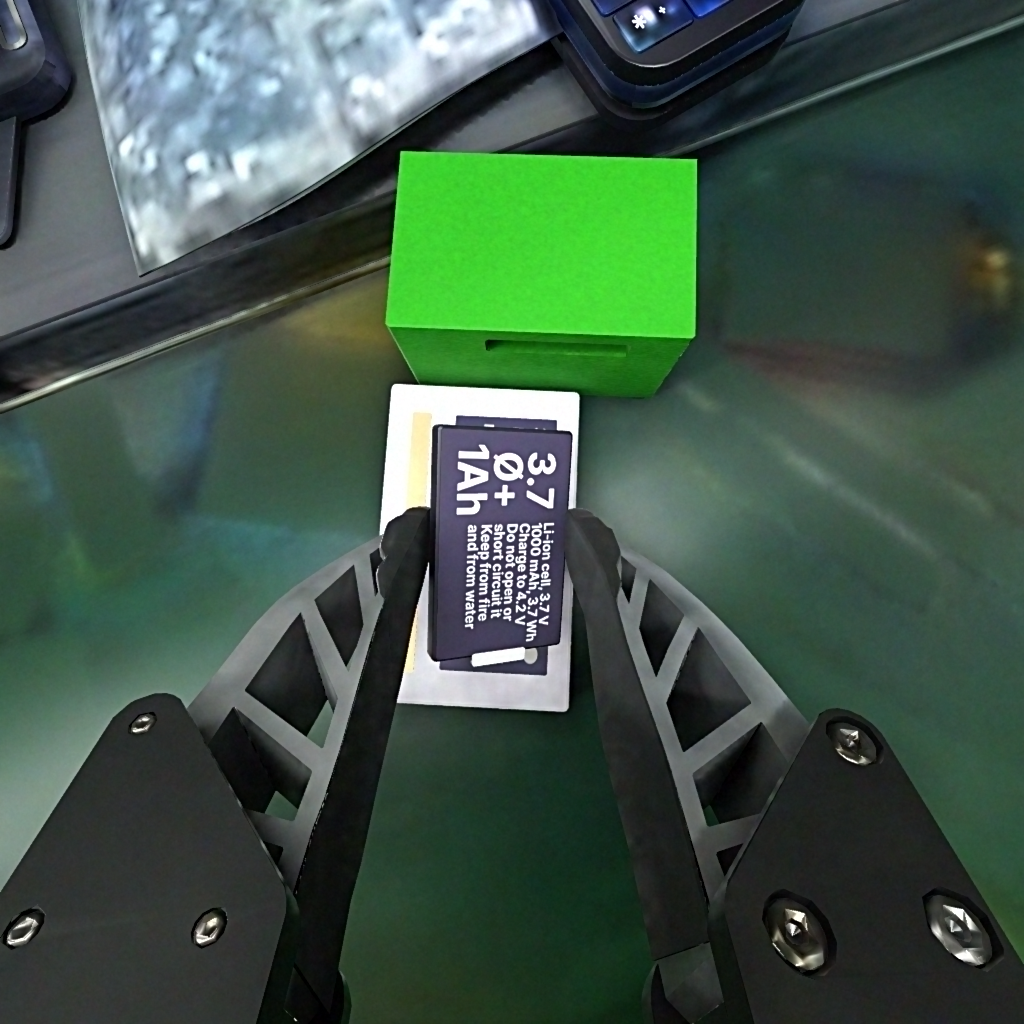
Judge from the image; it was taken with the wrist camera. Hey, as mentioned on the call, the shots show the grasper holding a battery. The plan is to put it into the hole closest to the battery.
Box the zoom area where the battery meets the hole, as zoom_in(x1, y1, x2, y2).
zoom_in(210, 120, 800, 710)
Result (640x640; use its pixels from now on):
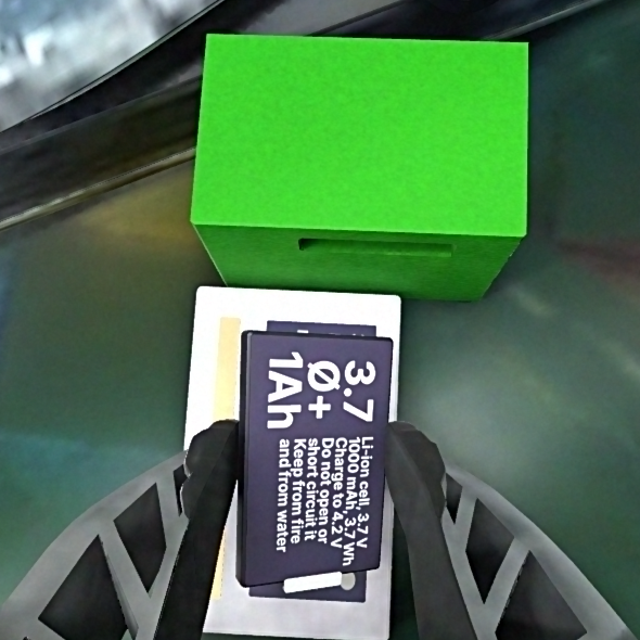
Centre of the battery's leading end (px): (320, 333)
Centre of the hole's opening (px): (376, 247)
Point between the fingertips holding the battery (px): (314, 452)
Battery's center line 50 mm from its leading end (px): (310, 567)
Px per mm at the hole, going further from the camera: 2.1
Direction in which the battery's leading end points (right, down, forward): [0.04, -0.99, -0.15]
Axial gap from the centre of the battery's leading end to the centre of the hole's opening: 21 mm
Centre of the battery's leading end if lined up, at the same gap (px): (372, 341)
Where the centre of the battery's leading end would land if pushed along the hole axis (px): (326, 237)
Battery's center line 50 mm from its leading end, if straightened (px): (306, 585)
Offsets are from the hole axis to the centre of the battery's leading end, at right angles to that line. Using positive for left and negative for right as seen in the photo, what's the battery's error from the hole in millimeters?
+11 mm
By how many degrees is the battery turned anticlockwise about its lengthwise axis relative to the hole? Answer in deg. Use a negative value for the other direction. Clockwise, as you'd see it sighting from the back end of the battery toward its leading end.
-26.2
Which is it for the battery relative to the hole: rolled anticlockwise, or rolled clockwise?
Clockwise
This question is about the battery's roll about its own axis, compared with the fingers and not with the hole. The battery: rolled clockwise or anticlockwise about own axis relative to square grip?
Clockwise
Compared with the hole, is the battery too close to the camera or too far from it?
Too close
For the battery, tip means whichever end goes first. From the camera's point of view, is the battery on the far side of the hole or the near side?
The near side
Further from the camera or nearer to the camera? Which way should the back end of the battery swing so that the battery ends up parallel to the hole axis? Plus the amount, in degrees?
Nearer, 15.5 degrees
